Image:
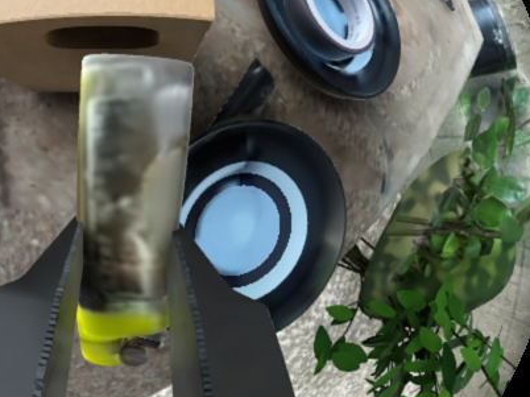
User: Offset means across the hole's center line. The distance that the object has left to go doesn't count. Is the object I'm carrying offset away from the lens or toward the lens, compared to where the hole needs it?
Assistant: It's offset toward the lens.
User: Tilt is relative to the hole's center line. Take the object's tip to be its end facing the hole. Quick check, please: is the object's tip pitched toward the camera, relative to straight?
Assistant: Yes
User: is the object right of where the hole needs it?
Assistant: yes
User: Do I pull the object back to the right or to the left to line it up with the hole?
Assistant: left
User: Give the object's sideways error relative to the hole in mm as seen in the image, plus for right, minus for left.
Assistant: +8.2 mm
